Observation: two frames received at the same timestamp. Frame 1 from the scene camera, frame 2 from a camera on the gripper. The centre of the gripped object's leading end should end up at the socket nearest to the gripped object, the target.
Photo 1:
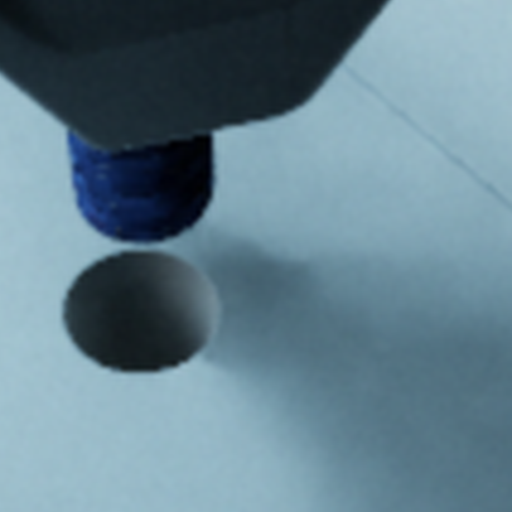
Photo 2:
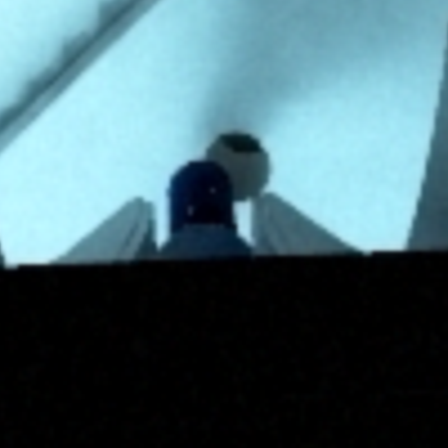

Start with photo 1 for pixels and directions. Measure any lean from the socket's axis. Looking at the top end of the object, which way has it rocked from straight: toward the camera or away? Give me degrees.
Toward the camera, 7°

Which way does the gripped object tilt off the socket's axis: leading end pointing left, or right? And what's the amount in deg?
1° right

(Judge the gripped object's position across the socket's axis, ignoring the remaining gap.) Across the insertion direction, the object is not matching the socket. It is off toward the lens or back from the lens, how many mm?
Back from the lens, 4 mm.

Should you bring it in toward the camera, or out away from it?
In toward the camera
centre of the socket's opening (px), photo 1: (141, 309)
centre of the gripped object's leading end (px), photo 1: (144, 184)
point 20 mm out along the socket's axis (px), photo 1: (132, 84)
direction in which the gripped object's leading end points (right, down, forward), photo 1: [-0.05, 0.53, 0.85]
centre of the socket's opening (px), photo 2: (236, 167)
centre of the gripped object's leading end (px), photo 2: (200, 190)
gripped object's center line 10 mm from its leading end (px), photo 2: (201, 230)
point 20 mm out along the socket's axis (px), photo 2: (222, 245)
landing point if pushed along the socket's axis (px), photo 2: (205, 166)
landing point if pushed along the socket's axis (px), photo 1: (146, 254)

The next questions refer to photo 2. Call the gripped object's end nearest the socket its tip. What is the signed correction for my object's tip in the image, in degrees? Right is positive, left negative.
8°

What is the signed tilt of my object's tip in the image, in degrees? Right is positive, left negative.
-8°

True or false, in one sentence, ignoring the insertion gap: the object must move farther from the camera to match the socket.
False, it must not move farther from the camera.

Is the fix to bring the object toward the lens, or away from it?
Toward the lens, 1 mm.
